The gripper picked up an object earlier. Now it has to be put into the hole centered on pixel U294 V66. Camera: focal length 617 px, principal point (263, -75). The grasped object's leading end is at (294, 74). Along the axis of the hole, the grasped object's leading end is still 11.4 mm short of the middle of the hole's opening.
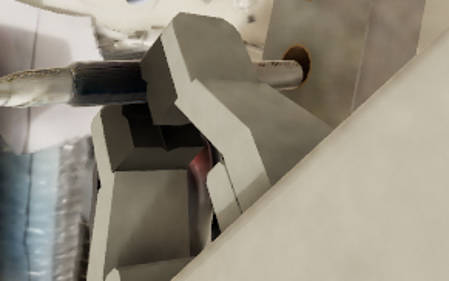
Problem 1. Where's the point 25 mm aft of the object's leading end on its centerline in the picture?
(227, 78)
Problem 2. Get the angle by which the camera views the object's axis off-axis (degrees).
42
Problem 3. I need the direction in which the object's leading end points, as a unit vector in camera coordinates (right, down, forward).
[0.70, 0.13, 0.70]
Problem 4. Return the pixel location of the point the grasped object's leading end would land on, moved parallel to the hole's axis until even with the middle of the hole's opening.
(323, 77)
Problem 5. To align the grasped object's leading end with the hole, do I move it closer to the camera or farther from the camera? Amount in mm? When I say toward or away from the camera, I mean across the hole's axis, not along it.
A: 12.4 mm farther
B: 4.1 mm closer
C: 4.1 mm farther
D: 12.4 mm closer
A
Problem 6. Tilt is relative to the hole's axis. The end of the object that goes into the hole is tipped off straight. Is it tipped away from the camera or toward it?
away
